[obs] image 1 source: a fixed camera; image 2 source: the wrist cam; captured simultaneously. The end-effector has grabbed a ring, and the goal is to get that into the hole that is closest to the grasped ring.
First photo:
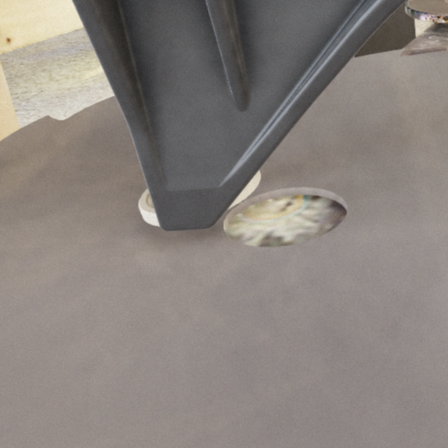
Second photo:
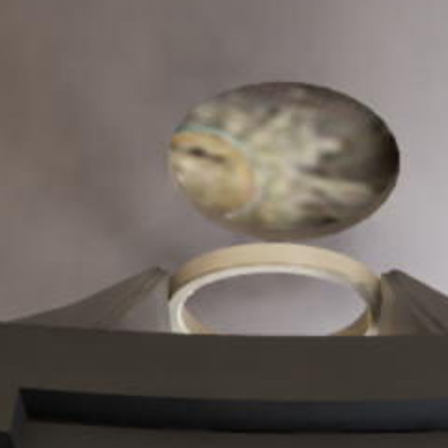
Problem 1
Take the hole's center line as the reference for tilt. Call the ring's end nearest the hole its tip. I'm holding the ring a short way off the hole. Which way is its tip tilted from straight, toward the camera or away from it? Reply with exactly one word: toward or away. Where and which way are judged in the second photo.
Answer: toward
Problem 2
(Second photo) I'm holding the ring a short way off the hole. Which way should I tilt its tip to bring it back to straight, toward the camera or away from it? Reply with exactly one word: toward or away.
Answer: away
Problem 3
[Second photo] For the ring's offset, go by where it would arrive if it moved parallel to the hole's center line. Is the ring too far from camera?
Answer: Yes
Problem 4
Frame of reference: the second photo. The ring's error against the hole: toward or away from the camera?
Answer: Away
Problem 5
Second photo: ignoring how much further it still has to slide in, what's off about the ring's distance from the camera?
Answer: it's too far
